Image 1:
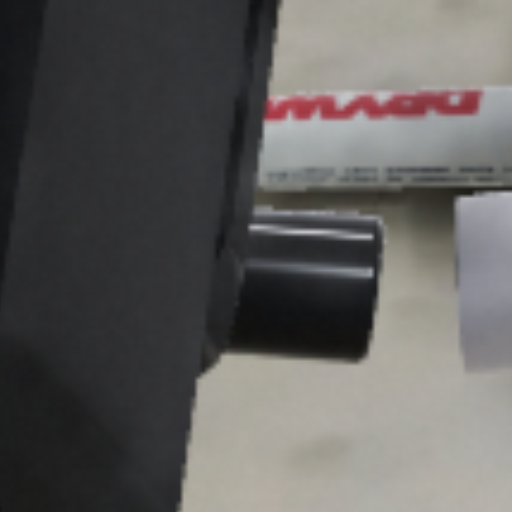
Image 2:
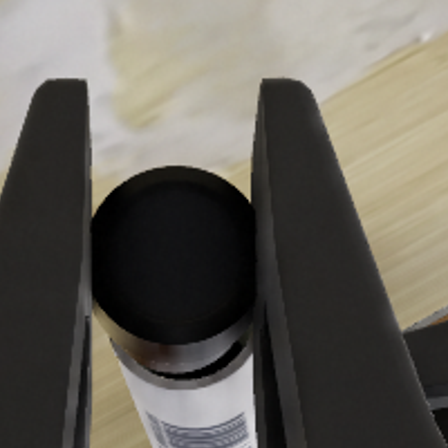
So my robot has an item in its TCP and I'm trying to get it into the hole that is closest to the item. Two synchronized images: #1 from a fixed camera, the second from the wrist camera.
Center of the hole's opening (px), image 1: (461, 287)
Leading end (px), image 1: (374, 291)
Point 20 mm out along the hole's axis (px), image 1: (210, 311)
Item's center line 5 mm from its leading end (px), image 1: (310, 286)
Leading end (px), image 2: (176, 304)
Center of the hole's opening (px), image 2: (186, 314)
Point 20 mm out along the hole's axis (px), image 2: (161, 226)
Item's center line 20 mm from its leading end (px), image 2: (176, 262)
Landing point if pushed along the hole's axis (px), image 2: (183, 331)
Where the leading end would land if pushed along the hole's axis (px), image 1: (460, 282)

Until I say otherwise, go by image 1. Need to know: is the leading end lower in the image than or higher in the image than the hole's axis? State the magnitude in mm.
Higher, 0.4 mm

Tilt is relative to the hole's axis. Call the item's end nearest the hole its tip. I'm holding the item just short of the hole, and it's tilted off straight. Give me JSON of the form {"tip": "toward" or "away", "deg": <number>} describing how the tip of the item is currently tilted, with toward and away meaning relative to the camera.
{"tip": "away", "deg": 9}

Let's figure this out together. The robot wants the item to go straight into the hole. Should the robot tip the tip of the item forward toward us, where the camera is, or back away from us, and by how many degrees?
Forward toward us, 9 degrees.

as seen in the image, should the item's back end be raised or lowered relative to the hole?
it should be lowered.

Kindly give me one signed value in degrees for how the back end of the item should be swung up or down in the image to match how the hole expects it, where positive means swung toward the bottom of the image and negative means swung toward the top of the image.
+10°

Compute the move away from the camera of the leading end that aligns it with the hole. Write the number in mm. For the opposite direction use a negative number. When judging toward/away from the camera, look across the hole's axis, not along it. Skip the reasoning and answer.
1.5
